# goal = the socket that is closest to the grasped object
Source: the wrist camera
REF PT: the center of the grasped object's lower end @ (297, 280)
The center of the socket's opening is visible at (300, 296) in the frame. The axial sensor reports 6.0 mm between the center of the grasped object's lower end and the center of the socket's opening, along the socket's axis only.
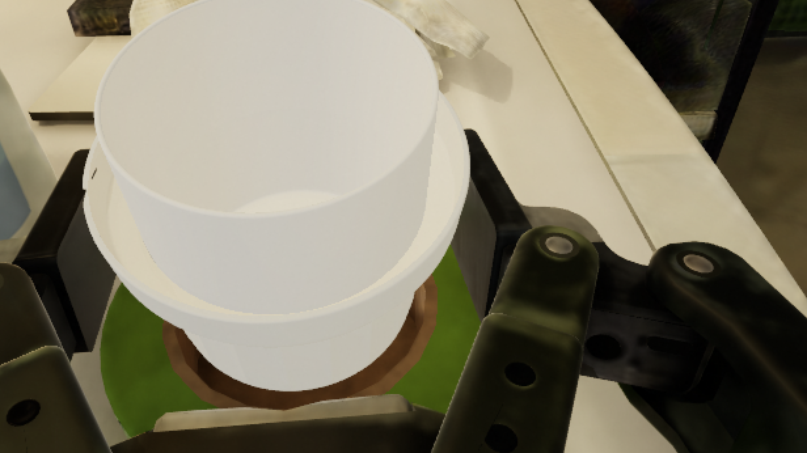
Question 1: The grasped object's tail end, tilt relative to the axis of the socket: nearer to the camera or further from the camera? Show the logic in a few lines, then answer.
If it were straight, the grasped object would be seen about 43° from end-on
It's seen about 31° from end-on
Its tail end leans 43 - 31 = 12° nearer to the camera, so its bottom points further from the camera
Final answer: nearer
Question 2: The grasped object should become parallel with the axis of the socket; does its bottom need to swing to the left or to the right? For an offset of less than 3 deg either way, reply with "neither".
neither
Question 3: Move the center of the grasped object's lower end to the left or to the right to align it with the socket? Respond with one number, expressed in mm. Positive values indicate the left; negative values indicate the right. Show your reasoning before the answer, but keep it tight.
Bottom at (297, 280), socket at (300, 296)
Gap along the axis ≈ 6.0 mm
Pushed straight in, it lands at (299, 296)
Its miss has a component of 0.6 px to the left
Scale that way ≈ 3.92 px/mm
Offset = 0.6 / 3.92 = 0.2 mm
Final answer: -0.2
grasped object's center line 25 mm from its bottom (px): (288, 221)
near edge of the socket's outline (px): (318, 407)
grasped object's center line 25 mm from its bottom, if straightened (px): (284, 204)
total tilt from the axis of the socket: 12 deg
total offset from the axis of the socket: 0.2 mm
